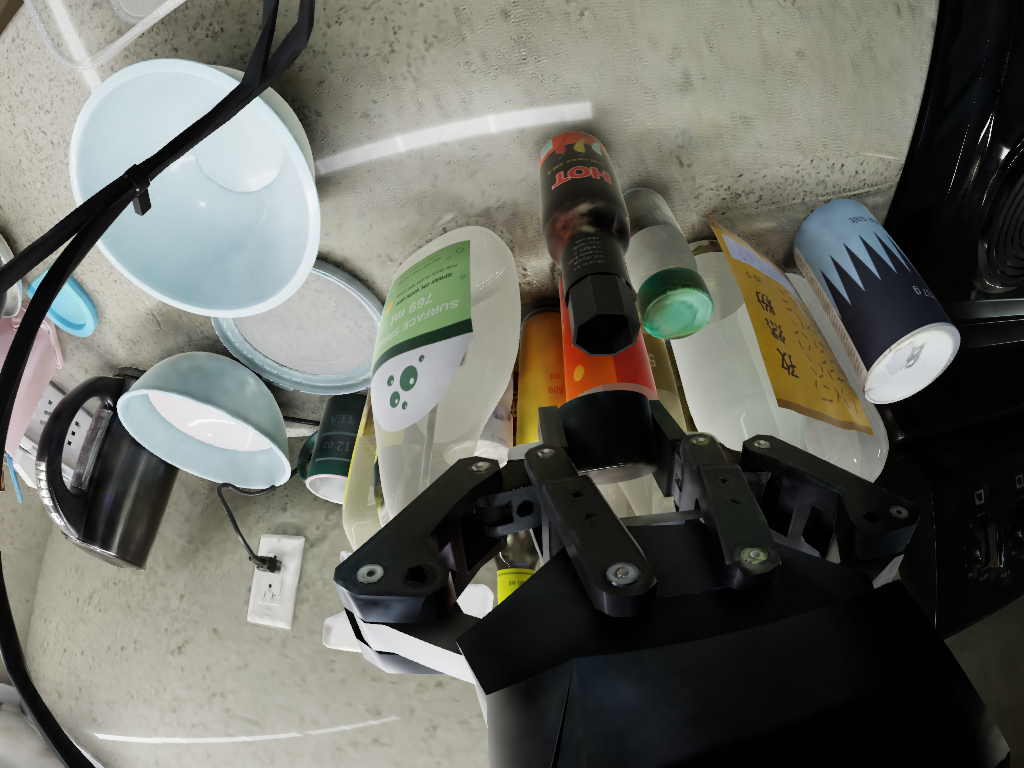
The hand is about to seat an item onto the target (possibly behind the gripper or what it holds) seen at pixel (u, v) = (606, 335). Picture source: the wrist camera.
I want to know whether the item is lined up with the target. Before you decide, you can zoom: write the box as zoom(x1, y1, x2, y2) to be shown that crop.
zoom(430, 250, 710, 530)
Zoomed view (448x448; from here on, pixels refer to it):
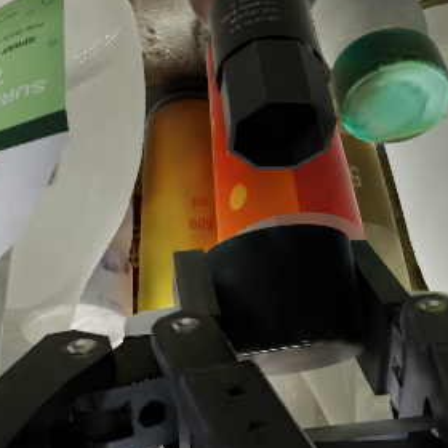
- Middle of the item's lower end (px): (275,252)
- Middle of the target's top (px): (281,136)
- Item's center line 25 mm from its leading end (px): (290,360)
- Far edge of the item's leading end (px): (279,274)
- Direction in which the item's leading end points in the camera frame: [-0.06, -0.92, 0.39]
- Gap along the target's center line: 33.6 mm
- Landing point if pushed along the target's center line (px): (259,140)
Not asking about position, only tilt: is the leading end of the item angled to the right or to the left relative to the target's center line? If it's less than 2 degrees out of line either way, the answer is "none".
none
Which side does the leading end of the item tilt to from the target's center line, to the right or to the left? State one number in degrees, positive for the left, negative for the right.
0
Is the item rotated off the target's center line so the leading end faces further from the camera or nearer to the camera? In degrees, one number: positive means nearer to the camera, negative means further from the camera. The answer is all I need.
13
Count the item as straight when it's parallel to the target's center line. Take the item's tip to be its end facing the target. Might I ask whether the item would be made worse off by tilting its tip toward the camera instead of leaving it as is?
Yes
